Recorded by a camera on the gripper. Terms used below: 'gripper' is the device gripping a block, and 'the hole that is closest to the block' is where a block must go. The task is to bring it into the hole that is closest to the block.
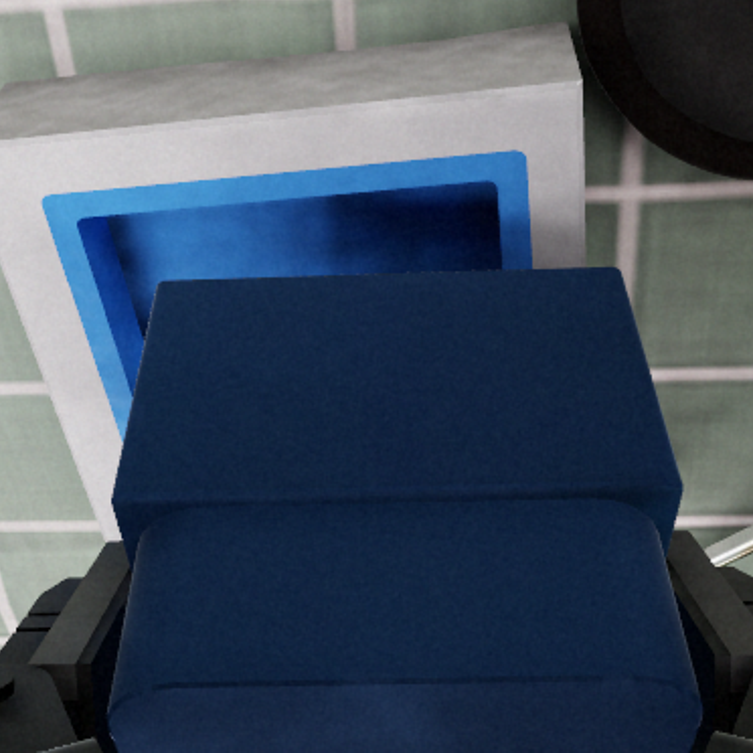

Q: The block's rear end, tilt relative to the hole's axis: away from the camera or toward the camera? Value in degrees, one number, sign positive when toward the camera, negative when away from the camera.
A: -6

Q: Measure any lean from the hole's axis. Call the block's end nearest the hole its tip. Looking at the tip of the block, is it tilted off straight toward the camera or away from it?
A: Toward

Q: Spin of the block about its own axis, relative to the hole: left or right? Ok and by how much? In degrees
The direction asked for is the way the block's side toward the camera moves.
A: Right, 6°

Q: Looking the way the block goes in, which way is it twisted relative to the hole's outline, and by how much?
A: Clockwise, 6°

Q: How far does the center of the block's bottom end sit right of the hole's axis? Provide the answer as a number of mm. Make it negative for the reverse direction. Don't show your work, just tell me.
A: 13.3
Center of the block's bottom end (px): [390, 430]
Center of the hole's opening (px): [313, 369]
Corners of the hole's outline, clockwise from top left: [74, 218], [496, 179], [519, 499], [171, 516]
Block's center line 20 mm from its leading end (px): [394, 535]
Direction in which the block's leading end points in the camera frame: [0.01, -0.66, 0.75]
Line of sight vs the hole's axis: 38°
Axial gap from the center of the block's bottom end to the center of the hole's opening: 14.2 mm
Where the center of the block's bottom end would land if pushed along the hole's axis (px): [394, 373]
